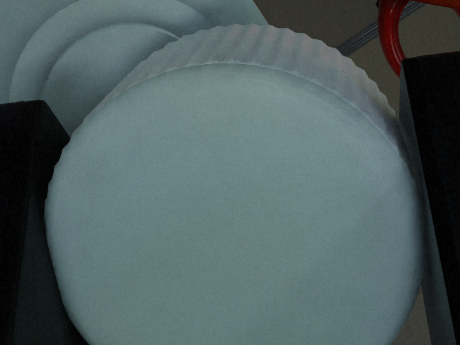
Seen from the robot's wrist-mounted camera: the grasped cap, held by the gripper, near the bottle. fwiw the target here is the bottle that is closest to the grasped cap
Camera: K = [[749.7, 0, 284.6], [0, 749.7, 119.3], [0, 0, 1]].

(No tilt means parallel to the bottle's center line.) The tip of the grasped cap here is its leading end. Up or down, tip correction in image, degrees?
Down 5°

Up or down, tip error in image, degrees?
Up 5°

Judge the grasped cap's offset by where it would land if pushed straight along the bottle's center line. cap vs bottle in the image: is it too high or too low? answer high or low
low

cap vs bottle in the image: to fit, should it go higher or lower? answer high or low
high

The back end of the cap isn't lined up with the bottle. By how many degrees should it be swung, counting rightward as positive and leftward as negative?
+17°

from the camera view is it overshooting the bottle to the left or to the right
to the right

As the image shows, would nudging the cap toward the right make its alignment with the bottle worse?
Yes
